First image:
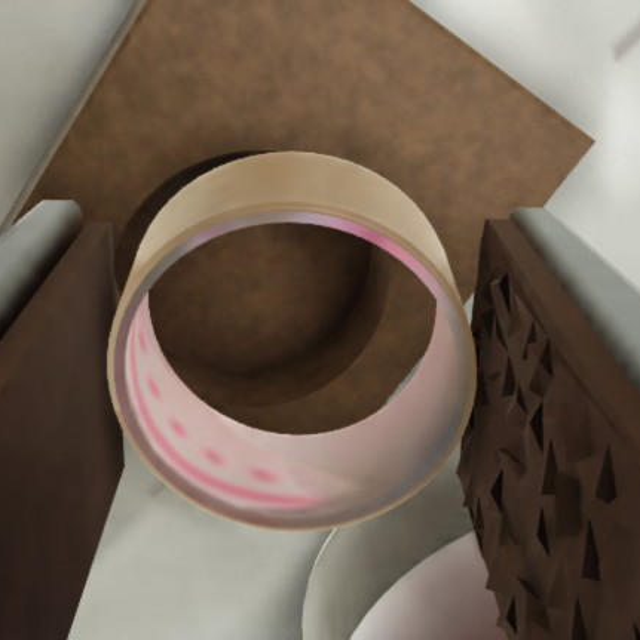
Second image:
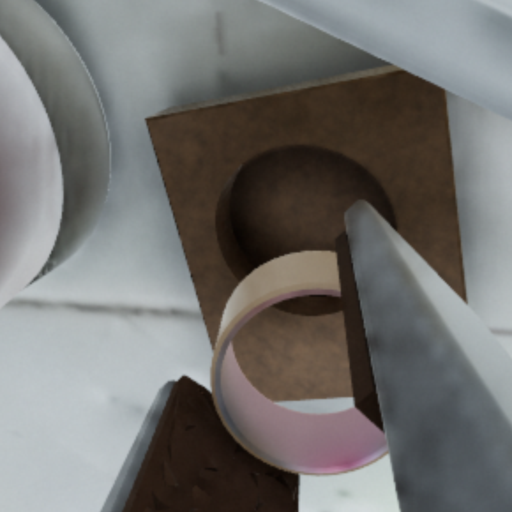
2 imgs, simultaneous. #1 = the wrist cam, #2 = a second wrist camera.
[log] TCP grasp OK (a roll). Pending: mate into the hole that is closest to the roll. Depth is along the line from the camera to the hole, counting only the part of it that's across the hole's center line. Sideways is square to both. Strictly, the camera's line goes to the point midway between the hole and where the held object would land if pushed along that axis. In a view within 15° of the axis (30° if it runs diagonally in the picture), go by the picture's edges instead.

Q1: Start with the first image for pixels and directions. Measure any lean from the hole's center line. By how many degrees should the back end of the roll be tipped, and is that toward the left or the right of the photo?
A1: 9°, toward the right.
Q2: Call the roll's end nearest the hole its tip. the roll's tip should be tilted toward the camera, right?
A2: yes
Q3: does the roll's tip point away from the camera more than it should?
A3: yes
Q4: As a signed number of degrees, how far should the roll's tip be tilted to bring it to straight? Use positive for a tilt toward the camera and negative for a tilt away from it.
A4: +6°
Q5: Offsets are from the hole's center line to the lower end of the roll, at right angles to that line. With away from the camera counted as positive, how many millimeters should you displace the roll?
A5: 10.4 mm
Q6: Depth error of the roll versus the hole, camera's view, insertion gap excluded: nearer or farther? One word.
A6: nearer
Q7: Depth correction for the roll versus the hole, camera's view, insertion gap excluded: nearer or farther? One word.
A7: farther
